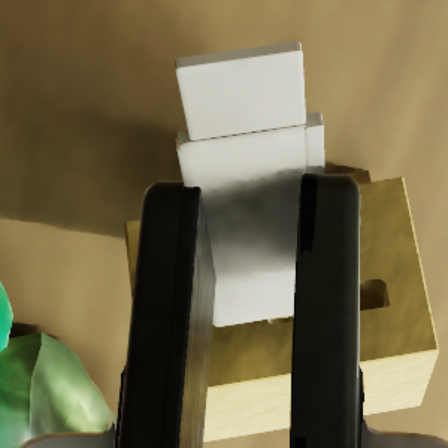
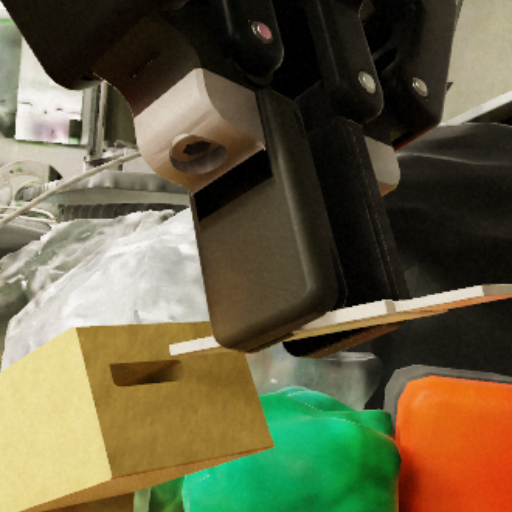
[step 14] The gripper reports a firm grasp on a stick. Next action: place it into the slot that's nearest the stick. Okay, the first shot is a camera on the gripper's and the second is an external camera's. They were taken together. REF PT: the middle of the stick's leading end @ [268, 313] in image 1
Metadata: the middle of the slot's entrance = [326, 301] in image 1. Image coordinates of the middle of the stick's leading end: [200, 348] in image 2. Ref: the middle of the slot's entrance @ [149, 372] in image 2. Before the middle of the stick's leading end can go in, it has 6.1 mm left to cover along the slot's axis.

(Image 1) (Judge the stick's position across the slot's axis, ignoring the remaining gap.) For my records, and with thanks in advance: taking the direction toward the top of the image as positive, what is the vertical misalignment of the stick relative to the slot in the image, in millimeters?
-3 mm
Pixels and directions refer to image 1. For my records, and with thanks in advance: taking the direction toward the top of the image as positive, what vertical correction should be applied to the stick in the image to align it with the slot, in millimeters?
+3 mm
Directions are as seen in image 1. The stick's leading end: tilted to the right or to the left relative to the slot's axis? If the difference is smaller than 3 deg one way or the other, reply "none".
none
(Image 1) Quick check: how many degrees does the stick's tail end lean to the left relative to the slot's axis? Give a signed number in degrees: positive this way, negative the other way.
-1
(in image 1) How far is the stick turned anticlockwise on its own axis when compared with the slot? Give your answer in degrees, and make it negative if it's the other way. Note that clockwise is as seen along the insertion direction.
0
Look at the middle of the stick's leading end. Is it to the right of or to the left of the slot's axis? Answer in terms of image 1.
Left
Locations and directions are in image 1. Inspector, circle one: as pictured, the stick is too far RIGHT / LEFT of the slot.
Left
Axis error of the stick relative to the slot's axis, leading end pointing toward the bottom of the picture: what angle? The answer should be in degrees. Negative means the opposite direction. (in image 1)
11
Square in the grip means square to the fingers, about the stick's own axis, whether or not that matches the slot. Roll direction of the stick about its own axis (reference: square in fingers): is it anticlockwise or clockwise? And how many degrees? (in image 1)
Anticlockwise, 11 deg
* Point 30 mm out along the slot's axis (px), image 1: [322, 235]
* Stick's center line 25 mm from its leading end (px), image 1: [258, 220]
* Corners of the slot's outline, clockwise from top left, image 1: [263, 297], [384, 277], [390, 306], [268, 326]
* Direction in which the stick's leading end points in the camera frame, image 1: [0.02, 0.53, 0.85]
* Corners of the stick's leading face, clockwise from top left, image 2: [168, 345], [229, 340], [231, 351], [169, 357]
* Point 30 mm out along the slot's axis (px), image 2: [271, 312]
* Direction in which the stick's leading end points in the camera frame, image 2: [-0.55, 0.24, 0.80]
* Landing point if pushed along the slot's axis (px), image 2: [178, 359]
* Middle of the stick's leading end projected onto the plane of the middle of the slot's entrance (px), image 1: [271, 324]
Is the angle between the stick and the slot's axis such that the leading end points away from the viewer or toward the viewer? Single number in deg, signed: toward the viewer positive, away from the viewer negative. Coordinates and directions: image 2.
-5
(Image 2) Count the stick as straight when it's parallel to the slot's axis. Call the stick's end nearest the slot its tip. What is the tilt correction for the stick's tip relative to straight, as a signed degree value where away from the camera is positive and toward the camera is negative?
-5°
